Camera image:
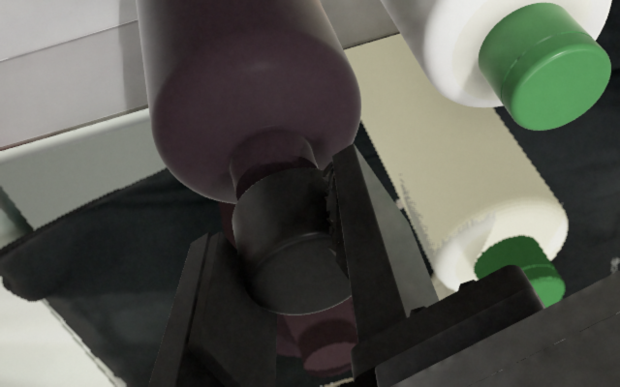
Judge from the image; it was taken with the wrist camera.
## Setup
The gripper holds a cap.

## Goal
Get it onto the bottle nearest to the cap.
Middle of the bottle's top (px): [278, 187]
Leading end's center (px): [292, 213]
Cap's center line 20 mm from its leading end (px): [308, 268]
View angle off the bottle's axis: 47°
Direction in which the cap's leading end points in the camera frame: [-0.22, -0.68, 0.70]
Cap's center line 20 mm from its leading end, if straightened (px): [310, 269]

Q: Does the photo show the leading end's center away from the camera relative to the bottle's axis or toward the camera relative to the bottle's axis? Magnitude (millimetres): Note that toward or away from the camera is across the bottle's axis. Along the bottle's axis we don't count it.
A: Toward, 5.2 mm

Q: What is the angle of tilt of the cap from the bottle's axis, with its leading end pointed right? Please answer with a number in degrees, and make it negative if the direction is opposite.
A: 1

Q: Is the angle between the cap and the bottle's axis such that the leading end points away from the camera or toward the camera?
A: Away

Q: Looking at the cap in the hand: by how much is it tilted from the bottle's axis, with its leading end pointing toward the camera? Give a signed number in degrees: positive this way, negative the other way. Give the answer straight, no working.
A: -2

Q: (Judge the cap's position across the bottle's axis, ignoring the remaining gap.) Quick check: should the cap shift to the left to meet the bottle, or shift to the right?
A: It should shift to the left.

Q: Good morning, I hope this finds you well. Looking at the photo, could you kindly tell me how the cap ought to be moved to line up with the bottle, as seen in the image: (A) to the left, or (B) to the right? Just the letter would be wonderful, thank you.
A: A
